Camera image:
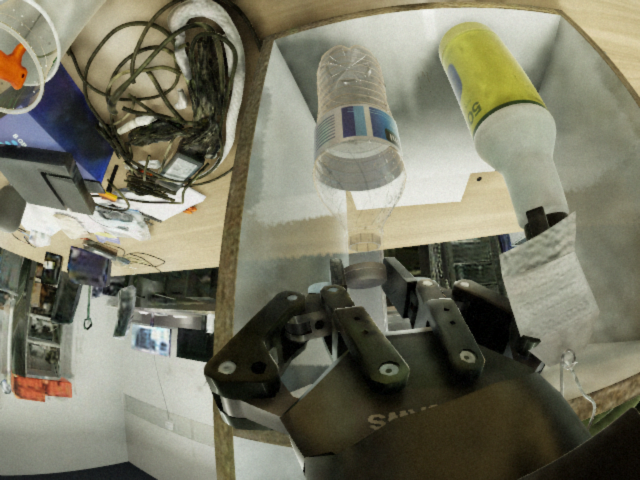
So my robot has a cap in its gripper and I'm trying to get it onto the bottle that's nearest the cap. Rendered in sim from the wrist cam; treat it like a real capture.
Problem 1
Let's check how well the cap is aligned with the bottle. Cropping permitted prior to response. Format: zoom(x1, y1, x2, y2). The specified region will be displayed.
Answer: zoom(300, 220, 400, 320)
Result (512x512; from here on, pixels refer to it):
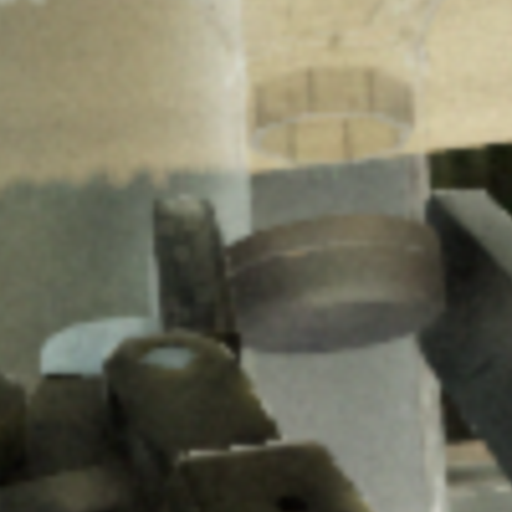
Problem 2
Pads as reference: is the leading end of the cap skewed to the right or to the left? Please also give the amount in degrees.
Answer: Left, 1°
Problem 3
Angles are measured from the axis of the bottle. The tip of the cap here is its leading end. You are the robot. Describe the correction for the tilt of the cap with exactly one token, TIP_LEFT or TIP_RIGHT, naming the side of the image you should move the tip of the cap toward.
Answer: TIP_RIGHT
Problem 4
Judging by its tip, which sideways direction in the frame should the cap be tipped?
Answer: Right
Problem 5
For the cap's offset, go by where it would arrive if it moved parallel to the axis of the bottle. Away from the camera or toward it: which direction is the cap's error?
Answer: Toward the camera.
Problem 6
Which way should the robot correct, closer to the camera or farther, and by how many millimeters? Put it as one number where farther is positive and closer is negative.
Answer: +5.8 mm
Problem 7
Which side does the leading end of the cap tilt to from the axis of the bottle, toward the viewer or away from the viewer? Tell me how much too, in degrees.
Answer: Away, 2°
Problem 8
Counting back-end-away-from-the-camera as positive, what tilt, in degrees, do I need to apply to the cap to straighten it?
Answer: 2 degrees
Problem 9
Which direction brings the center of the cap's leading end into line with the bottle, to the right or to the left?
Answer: Right
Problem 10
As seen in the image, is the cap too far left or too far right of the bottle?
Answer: Too far left
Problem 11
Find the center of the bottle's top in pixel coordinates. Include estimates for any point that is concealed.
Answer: (331, 140)
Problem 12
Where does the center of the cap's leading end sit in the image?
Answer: (326, 250)
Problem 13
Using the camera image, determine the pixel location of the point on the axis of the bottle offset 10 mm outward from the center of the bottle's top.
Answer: (335, 218)
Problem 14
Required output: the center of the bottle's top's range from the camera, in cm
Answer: 17.8 cm
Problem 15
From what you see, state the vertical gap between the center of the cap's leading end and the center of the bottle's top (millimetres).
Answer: 15.5 mm
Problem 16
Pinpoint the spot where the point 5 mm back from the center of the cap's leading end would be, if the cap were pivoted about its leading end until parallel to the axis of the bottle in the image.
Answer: (327, 292)
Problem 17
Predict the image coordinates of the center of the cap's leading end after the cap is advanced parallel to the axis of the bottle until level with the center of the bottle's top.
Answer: (319, 125)
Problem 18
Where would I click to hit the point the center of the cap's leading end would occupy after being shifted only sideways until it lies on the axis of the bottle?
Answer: (337, 262)
